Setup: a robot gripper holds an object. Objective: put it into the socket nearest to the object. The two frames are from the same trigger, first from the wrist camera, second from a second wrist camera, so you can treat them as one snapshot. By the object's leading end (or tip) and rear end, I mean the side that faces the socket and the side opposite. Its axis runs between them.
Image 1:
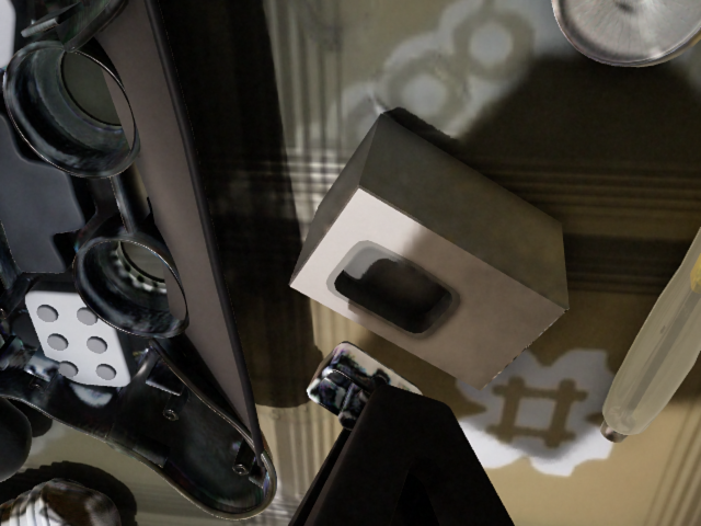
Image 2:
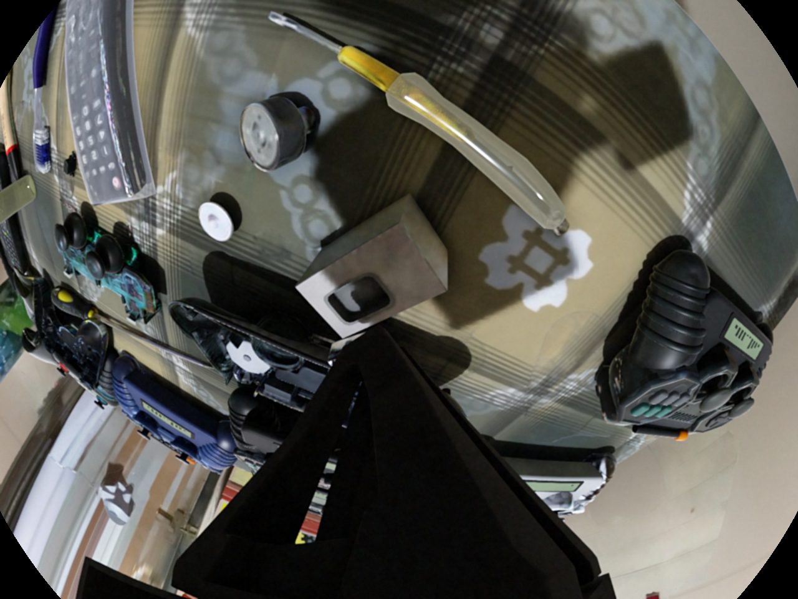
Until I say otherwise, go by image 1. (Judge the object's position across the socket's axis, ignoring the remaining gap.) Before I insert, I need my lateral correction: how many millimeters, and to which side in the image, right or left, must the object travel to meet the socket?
0.9 mm, right
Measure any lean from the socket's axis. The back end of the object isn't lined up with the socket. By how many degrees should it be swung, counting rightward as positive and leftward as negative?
+7°
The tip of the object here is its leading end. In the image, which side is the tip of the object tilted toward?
Right
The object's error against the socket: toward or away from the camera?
Away
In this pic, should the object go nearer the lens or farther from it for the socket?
Nearer
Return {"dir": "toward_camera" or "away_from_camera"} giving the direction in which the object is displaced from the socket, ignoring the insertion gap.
{"dir": "away_from_camera"}
